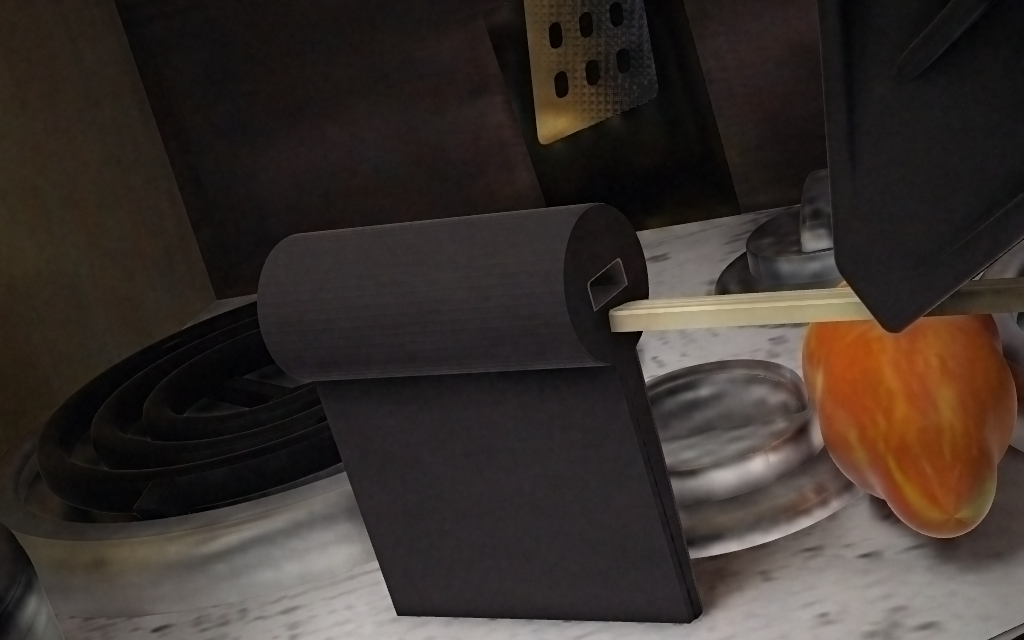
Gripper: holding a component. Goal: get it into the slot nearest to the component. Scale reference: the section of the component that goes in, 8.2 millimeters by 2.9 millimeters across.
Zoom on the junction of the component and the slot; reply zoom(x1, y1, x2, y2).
zoom(550, 150, 800, 400)
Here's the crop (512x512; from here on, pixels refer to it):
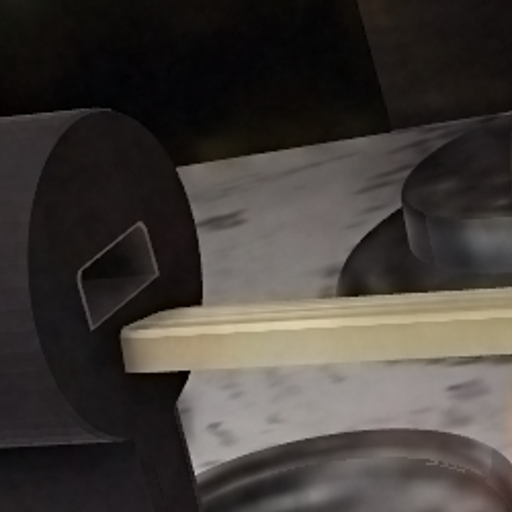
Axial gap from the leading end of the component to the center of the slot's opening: 0.7 mm
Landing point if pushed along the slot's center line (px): (136, 340)
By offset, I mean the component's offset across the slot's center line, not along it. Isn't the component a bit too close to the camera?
No
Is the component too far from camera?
Yes
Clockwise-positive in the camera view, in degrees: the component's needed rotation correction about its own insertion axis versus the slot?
-10.5°
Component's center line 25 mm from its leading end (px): (465, 322)
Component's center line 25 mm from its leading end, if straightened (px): (467, 318)
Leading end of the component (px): (144, 340)
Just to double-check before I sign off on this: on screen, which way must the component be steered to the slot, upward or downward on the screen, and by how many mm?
Upward, 4.7 mm
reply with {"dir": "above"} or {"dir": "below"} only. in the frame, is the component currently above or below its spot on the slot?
{"dir": "below"}
